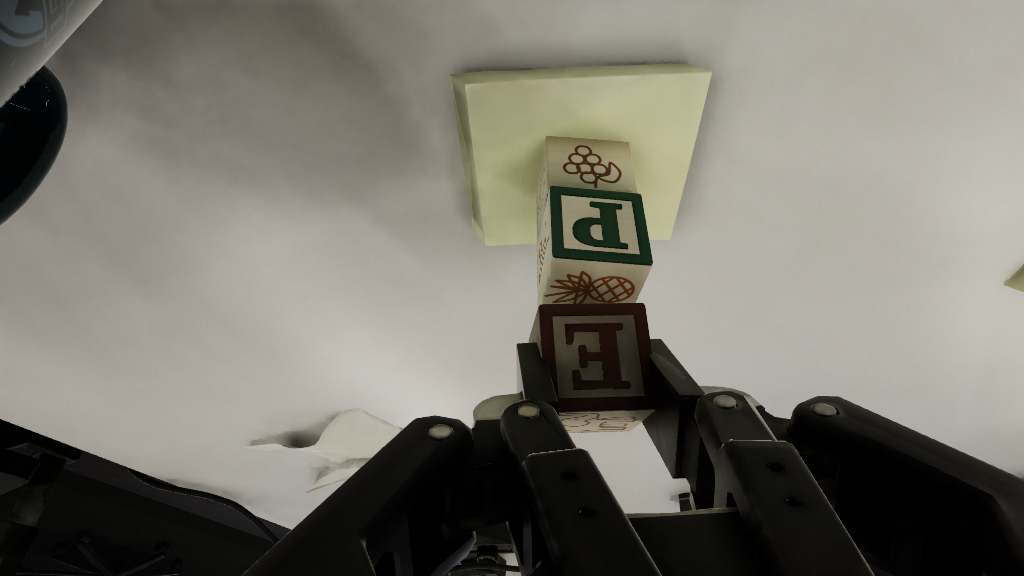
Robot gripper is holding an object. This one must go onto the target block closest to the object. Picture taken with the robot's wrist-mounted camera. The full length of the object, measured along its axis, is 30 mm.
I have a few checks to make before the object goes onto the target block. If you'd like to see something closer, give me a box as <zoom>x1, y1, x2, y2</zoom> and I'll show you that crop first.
<zoom>450, 210, 710, 470</zoom>
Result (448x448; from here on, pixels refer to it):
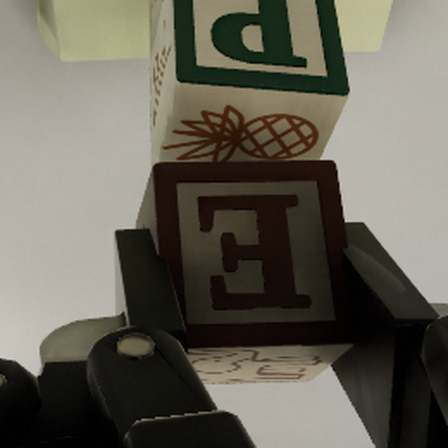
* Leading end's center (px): [228, 193]
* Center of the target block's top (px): [245, 140]
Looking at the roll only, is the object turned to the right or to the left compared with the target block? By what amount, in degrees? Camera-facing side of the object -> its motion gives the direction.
2.4 degrees left
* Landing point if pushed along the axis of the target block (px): [224, 142]
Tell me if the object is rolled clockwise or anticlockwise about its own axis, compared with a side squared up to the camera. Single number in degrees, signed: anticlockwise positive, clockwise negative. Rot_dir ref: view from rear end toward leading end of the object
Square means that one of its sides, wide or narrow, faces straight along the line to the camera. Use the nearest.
-12.2
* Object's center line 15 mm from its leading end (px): [236, 278]
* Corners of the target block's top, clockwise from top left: [175, 78], [352, 93], [306, 194], [150, 182]
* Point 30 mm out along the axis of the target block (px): [258, 290]
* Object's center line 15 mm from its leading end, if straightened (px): [234, 269]
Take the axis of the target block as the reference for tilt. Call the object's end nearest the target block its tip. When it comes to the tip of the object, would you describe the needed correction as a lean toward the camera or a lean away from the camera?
Away
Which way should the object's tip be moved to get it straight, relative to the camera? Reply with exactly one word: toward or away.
away
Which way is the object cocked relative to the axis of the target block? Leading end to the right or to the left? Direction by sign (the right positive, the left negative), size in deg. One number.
-1.1
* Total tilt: 14.4 degrees
